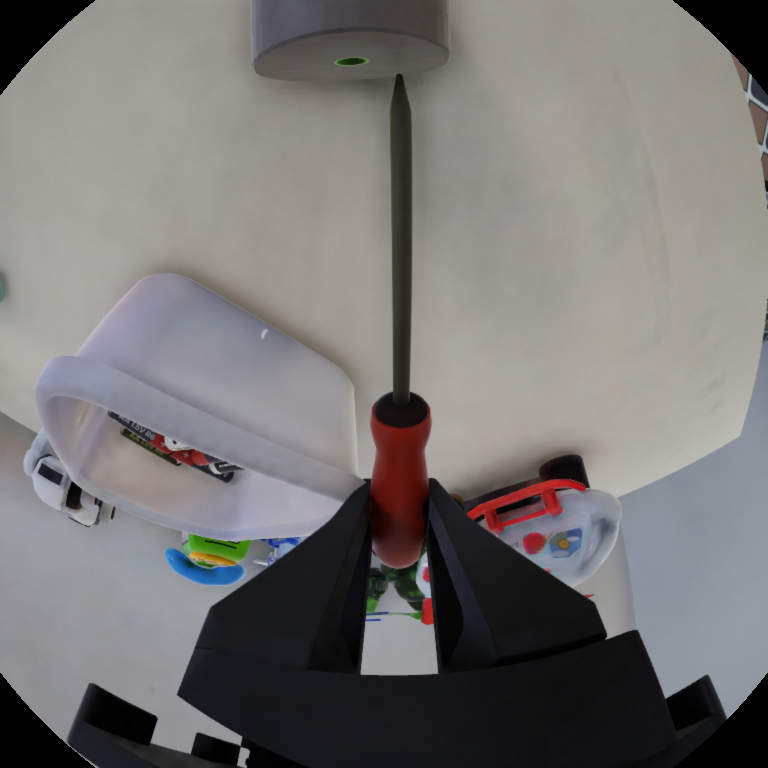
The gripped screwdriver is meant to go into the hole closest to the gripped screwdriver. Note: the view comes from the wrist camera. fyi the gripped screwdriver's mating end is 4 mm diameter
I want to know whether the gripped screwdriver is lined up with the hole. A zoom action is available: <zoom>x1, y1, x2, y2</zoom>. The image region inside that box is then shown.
<zoom>300, 30, 510, 240</zoom>
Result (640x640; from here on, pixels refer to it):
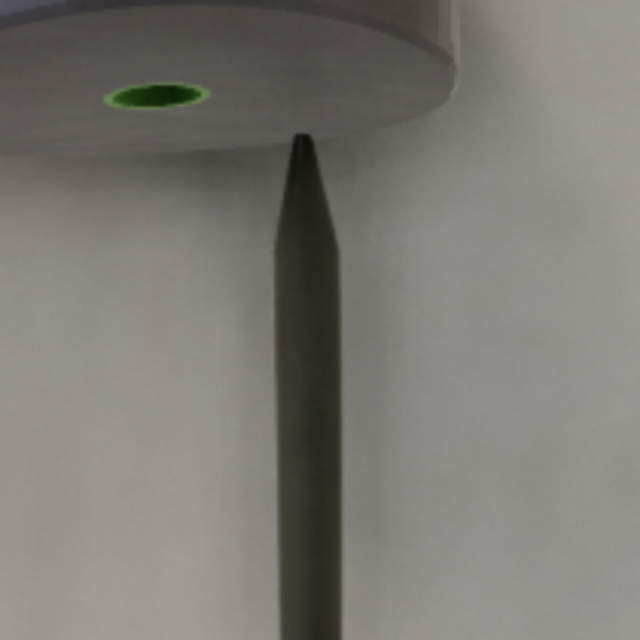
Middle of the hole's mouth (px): (157, 96)
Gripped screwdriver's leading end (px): (302, 136)
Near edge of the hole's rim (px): (153, 85)
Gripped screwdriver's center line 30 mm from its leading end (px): (310, 599)
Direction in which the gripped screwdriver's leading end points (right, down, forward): [-0.02, -0.83, -0.56]
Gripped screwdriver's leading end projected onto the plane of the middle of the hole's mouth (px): (301, 97)

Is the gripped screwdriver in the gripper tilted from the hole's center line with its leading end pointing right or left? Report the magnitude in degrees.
0 degrees

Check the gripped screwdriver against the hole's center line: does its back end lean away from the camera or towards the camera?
Towards

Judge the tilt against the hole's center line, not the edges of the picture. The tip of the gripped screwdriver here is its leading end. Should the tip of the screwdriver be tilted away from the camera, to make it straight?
No
